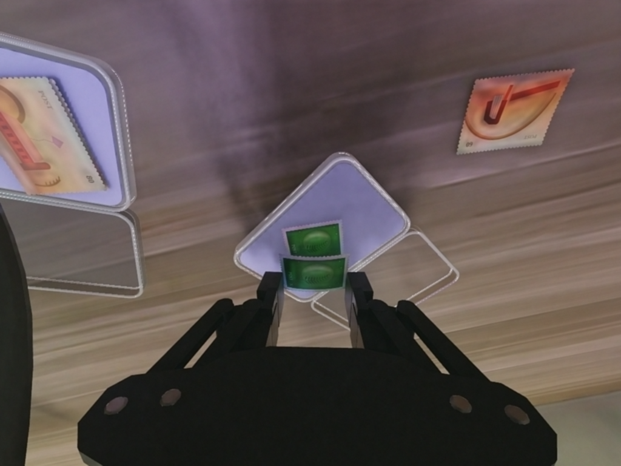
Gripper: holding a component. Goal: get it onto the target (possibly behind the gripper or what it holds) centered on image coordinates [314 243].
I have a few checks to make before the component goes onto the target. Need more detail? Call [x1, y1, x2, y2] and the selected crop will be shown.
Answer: [260, 190, 370, 300]
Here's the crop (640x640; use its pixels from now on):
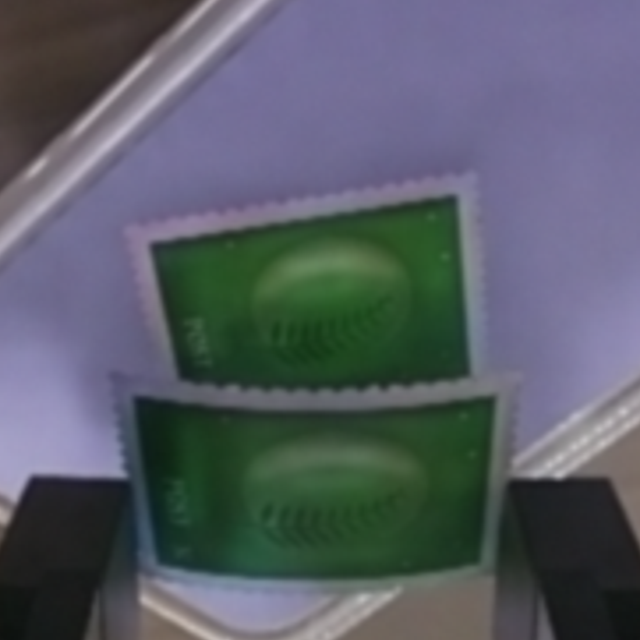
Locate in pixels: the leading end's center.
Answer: (316, 477)
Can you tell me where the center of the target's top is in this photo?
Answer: (318, 313)
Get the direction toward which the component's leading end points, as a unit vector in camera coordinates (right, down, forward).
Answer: [0.01, -0.68, 0.74]
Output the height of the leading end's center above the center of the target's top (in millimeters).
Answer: 20.3 mm
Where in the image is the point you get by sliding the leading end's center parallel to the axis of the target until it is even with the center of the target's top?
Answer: (293, 314)
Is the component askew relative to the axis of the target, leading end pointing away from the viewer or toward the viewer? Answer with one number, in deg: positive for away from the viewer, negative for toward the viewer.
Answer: -5
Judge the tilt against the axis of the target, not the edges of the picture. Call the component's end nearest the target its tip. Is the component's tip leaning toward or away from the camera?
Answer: It's leaning toward the camera.
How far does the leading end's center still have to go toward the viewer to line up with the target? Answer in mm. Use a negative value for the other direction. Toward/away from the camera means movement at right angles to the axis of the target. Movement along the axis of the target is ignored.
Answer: -0.3
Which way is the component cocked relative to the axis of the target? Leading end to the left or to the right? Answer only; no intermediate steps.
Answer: right
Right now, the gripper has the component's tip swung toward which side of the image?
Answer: Right
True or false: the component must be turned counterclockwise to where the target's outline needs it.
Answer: True
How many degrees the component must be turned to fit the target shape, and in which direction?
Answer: 5° counterclockwise
